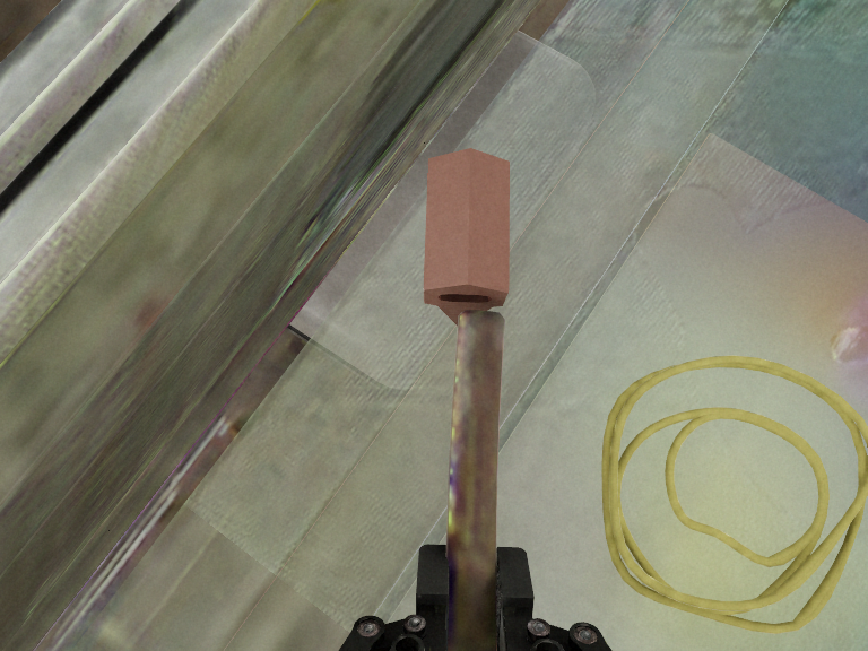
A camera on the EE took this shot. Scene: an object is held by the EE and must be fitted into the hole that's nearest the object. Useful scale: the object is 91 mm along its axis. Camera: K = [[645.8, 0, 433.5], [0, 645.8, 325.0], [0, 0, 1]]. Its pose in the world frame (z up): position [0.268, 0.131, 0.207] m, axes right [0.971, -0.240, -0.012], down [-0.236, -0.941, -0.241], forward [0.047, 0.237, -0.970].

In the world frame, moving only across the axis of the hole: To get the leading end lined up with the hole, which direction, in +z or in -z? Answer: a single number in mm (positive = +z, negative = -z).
1.3
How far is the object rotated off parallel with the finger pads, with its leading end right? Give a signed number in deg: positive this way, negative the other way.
1
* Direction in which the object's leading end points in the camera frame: [0.04, -0.98, 0.20]
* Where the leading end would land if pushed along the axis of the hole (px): [481, 300]
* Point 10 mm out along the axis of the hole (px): [464, 333]
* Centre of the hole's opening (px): [464, 298]
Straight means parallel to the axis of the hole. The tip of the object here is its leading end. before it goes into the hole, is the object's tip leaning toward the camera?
yes
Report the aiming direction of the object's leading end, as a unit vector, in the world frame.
[0.28, 0.96, 0.05]
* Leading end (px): [481, 311]
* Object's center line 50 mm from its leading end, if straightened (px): [478, 497]
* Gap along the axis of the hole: 3.4 mm
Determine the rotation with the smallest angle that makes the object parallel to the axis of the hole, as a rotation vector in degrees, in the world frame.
[-2, 1, 1]
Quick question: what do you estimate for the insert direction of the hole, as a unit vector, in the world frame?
[0.27, 0.96, 0.00]
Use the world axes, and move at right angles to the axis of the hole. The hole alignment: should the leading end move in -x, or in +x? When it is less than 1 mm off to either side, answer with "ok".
-x
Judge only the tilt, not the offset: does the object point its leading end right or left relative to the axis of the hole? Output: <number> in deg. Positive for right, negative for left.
1
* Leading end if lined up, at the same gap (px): [464, 310]
